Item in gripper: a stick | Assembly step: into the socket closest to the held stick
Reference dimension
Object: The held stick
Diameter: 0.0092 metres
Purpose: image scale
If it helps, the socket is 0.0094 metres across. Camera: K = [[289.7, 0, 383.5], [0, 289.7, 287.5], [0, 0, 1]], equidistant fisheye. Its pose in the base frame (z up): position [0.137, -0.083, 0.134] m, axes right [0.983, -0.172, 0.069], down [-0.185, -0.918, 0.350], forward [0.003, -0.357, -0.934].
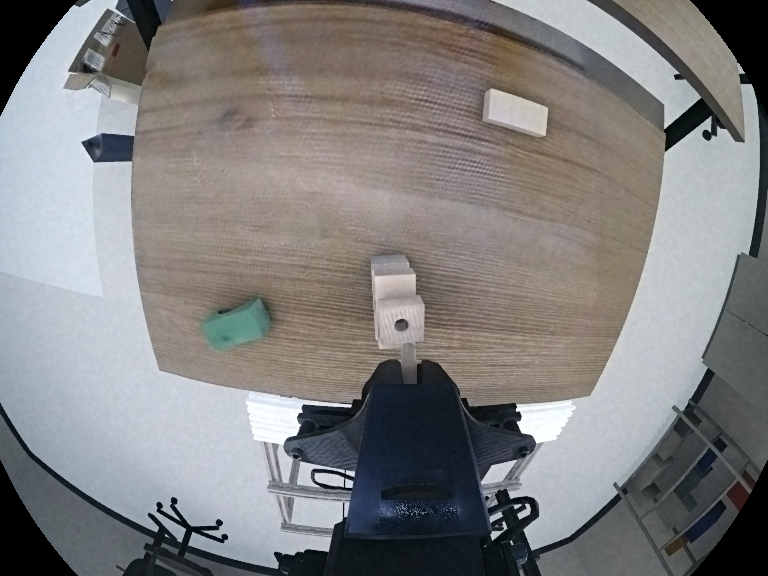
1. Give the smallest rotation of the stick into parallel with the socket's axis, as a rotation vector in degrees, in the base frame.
[0, 7, 0]
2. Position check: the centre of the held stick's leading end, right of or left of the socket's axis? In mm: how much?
0.5 mm right
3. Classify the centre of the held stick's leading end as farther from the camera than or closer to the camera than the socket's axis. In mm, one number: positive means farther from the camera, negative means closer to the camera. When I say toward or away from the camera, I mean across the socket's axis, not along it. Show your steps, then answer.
Leading end at (408, 348), socket at (401, 325)
Gap along the axis ≈ 16.0 mm
Pushed straight in, it lands at (405, 336)
Its miss has a component of 11.0 px farther from the camera
Scale that way ≈ 1.26 px/mm
Offset = 11.0 / 1.26 = 8.7 mm
Answer: 8.7
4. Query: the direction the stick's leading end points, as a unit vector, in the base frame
[0.12, -0.01, -0.99]
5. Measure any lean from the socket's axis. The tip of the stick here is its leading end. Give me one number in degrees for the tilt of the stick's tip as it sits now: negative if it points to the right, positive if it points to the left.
-7°
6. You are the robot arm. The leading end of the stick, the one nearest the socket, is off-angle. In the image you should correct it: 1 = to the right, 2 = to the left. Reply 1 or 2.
2
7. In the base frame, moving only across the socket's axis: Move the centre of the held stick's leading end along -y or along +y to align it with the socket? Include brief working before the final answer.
Move right ≈ -0.5 mm, along [1.00, 0.08, 0.00]
Move farther from the camera ≈ -8.8 mm, along [0.08, -1.00, 0.00]
y: -0.5 × 0.08 + -8.8 × -1.0 = 8.8 mm
Answer: +y
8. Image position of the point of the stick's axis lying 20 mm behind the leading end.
(408, 366)
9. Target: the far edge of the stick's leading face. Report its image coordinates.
(409, 354)
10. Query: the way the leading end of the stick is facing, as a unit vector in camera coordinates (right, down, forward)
[0.06, -0.36, 0.93]
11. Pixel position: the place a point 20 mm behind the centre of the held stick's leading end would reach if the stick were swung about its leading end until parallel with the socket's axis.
(413, 366)
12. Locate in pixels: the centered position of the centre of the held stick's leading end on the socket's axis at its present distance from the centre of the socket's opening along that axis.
(404, 337)
